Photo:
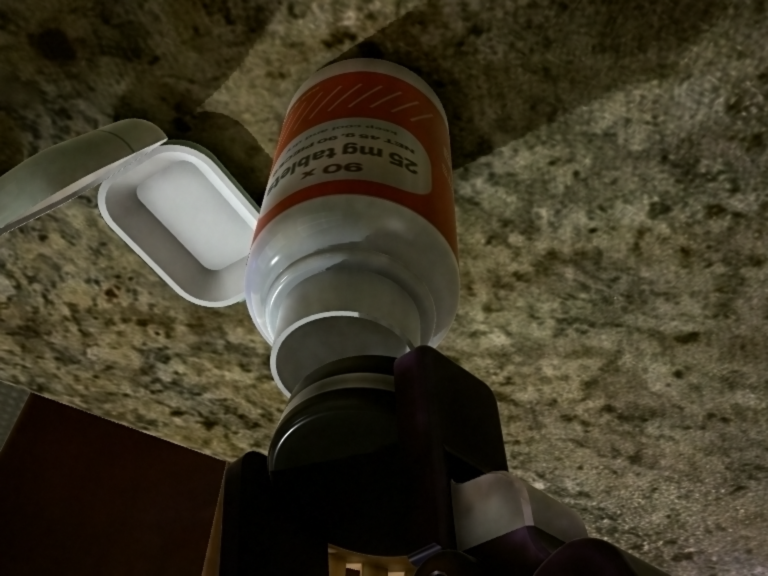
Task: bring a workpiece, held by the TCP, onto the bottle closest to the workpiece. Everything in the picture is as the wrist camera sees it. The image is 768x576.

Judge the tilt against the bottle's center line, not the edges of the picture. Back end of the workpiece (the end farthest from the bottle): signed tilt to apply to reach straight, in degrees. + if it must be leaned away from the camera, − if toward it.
6°

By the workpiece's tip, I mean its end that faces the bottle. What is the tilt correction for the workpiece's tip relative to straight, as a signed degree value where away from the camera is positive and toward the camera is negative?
-6°

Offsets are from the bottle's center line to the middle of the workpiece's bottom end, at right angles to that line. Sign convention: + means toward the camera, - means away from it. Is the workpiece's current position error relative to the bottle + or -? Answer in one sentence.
The error is -.

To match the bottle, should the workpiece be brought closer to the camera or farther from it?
Closer

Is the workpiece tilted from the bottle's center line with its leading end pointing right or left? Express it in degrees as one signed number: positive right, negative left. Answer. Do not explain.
8

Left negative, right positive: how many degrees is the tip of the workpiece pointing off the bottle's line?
8°

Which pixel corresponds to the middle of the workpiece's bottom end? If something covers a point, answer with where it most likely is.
[383, 434]

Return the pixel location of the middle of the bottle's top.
[345, 368]

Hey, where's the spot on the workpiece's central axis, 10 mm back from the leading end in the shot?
[374, 470]

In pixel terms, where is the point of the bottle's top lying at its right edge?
[421, 373]

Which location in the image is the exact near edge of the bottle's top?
[347, 310]

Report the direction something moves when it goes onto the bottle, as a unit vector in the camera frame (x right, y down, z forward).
[0.03, -0.63, 0.78]

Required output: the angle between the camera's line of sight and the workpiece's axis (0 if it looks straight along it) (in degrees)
44

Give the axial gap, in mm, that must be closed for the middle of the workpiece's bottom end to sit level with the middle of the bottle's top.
14.9 mm

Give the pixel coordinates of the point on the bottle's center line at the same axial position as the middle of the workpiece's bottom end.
[340, 422]

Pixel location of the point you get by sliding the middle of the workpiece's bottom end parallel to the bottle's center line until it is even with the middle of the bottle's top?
[385, 380]
